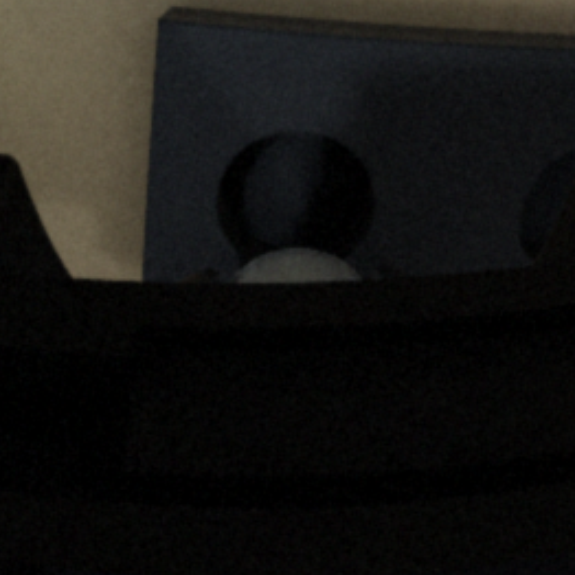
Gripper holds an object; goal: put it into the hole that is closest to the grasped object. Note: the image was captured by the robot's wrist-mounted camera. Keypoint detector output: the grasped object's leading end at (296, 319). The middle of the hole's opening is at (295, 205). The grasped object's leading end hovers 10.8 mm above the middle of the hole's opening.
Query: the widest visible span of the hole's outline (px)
158 px
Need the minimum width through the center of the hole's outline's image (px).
142 px
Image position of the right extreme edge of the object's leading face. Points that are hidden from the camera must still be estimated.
(374, 317)
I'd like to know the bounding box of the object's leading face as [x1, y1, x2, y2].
[219, 247, 373, 386]
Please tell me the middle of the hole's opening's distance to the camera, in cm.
17.8 cm
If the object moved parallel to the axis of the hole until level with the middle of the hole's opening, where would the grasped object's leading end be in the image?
(296, 296)
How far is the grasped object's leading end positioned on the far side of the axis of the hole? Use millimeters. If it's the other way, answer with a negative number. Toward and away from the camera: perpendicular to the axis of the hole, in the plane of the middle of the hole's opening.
+22.1
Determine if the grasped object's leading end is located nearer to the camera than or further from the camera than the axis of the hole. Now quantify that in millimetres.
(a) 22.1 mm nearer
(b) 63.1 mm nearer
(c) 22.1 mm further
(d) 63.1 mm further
c
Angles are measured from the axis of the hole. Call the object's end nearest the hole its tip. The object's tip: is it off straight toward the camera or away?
Away, by 11°.
